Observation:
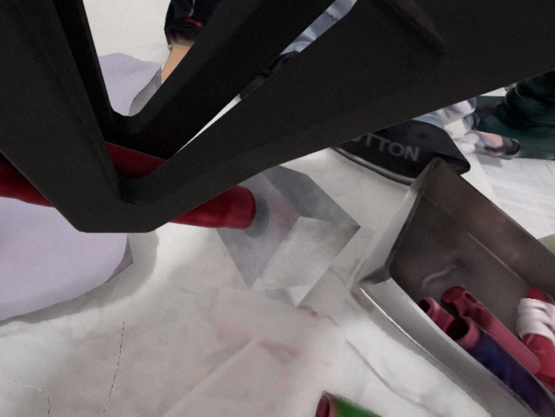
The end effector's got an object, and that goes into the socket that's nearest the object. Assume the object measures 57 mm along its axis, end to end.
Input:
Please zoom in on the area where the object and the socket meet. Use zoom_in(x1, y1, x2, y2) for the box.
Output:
zoom_in(170, 150, 300, 280)
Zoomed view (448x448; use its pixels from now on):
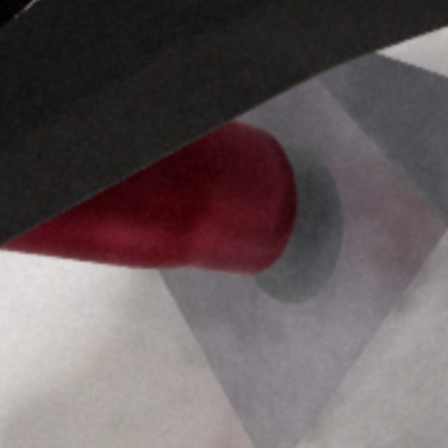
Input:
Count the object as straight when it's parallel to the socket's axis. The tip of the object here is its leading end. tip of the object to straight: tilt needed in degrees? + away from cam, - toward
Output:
-4°
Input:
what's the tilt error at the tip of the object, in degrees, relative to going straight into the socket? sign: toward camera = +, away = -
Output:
-4°
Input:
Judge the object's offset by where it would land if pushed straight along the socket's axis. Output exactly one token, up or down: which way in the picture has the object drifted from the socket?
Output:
up
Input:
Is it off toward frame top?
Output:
Yes
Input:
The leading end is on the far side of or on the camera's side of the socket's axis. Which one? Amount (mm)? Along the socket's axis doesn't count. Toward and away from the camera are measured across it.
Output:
1.6 mm to the camera's side
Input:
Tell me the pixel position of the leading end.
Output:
x=246, y=199
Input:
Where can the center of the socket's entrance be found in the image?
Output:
x=286, y=219
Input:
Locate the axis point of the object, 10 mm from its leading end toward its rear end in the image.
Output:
x=155, y=179
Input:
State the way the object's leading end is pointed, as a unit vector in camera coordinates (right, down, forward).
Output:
[0.65, 0.16, 0.74]
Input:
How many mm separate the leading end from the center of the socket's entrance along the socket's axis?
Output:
6.2 mm
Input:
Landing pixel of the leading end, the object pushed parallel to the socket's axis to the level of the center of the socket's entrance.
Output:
x=299, y=207
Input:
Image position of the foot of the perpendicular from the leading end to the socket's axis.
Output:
x=234, y=212
